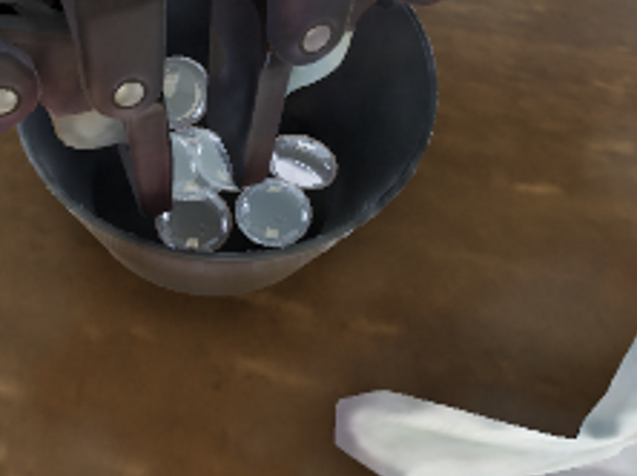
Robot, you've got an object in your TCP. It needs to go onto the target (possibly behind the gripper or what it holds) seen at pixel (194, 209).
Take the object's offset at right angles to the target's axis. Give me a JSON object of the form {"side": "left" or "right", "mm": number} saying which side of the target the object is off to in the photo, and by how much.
{"side": "left", "mm": 1.1}

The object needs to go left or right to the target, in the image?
Right

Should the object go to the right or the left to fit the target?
It should go to the right.

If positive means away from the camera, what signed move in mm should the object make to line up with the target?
-2.2 mm

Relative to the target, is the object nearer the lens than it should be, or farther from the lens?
Farther

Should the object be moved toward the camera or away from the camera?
toward the camera
